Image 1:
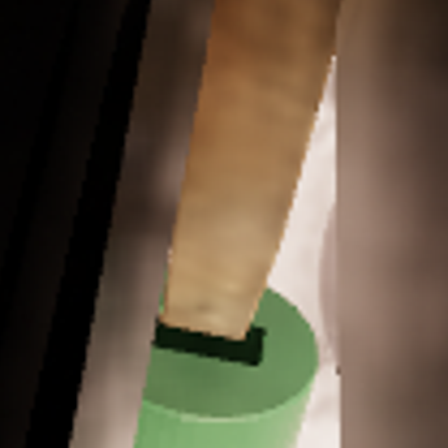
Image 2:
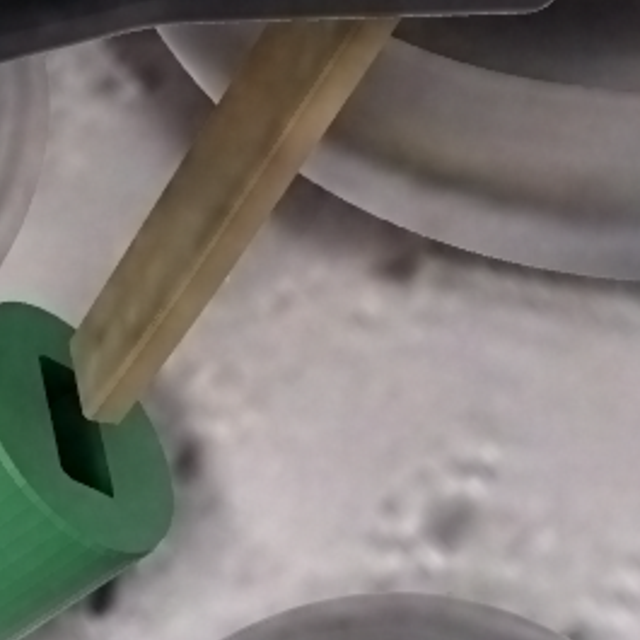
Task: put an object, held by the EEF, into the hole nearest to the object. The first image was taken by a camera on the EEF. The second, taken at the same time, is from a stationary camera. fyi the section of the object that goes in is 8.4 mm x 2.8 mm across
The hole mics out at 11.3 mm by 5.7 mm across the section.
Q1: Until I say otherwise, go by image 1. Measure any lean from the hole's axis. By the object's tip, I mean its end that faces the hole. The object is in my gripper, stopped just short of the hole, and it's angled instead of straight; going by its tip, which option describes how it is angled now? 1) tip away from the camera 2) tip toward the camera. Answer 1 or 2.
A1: 1
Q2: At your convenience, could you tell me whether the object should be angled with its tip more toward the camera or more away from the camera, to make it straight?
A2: Toward
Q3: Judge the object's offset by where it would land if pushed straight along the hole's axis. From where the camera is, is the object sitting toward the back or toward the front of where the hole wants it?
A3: front
